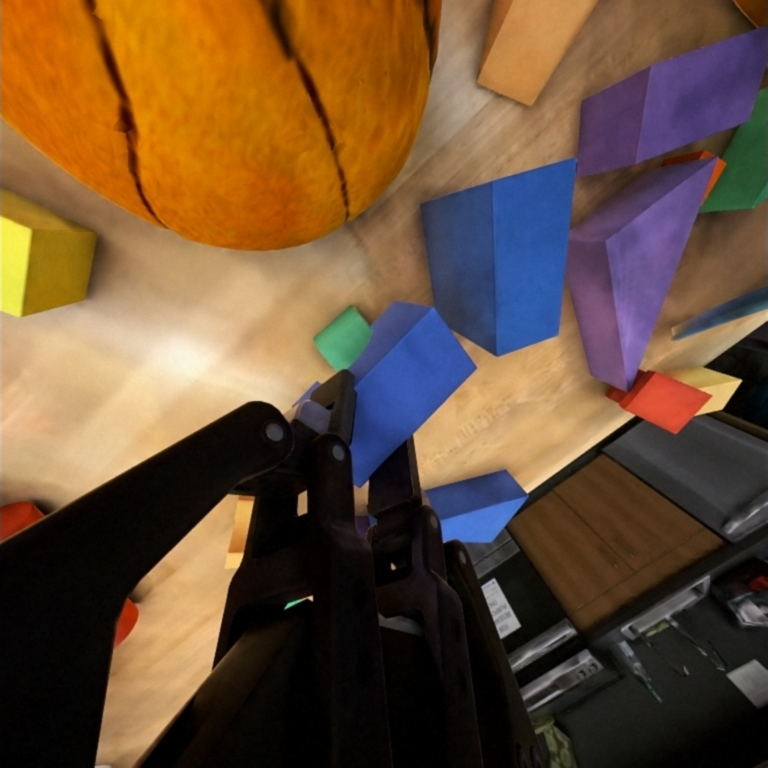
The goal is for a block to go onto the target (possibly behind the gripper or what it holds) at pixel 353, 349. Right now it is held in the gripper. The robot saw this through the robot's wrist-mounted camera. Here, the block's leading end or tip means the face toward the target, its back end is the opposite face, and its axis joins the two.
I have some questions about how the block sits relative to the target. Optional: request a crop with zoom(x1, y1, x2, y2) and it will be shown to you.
zoom(260, 300, 480, 520)
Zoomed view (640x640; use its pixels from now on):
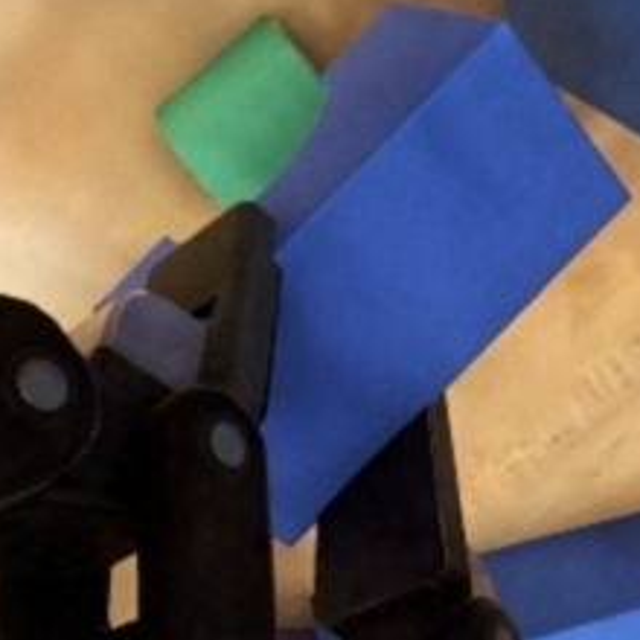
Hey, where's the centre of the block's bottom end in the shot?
[311, 220]
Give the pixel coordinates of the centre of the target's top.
[271, 145]
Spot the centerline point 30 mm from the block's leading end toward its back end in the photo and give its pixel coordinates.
[369, 284]
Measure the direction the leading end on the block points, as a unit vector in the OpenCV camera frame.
[-0.35, -0.34, 0.87]
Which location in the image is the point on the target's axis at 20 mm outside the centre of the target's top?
[286, 179]
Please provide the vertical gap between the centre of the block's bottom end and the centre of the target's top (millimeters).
37.6 mm
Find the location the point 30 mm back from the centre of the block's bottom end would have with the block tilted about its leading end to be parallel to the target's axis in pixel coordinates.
[350, 306]
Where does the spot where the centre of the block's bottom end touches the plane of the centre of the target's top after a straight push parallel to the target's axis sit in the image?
[278, 149]
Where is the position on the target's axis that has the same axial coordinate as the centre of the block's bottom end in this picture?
[302, 216]
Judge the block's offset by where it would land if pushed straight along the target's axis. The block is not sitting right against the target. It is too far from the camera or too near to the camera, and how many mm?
Too far from the camera, by 1.5 mm.
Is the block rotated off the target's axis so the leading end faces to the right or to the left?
left
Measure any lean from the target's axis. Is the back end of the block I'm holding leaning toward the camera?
Yes.
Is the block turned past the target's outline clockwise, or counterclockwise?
counterclockwise
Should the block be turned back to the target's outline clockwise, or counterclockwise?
clockwise
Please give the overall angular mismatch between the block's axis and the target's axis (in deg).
9°
